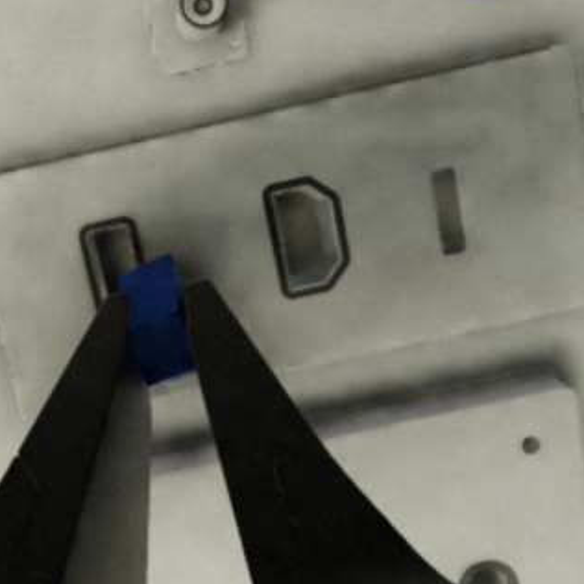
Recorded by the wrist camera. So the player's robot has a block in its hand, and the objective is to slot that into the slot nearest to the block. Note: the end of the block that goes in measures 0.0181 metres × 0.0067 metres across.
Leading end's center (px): (172, 302)
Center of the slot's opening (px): (118, 278)
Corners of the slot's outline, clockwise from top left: (87, 233), (126, 225), (148, 322), (110, 331)
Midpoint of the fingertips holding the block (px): (159, 308)
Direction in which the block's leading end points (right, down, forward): [0.11, -0.22, 0.97]
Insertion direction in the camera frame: [-0.01, -0.15, 0.99]
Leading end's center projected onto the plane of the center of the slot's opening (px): (171, 299)
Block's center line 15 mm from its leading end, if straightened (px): (177, 321)
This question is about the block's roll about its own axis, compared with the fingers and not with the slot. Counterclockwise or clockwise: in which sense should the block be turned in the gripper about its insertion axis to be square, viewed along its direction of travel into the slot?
Clockwise
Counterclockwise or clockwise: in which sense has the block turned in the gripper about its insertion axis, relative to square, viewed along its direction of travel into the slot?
Counterclockwise
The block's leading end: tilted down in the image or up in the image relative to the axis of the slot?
Up
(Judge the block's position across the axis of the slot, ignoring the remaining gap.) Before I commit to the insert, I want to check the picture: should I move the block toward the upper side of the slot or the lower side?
Move it toward the upper side in the picture.
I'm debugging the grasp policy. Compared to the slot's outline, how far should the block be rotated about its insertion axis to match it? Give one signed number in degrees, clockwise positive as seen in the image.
11°
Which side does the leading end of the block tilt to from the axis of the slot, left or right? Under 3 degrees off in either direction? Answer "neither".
Right
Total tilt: 8 degrees
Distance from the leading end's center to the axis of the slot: 11.0 mm
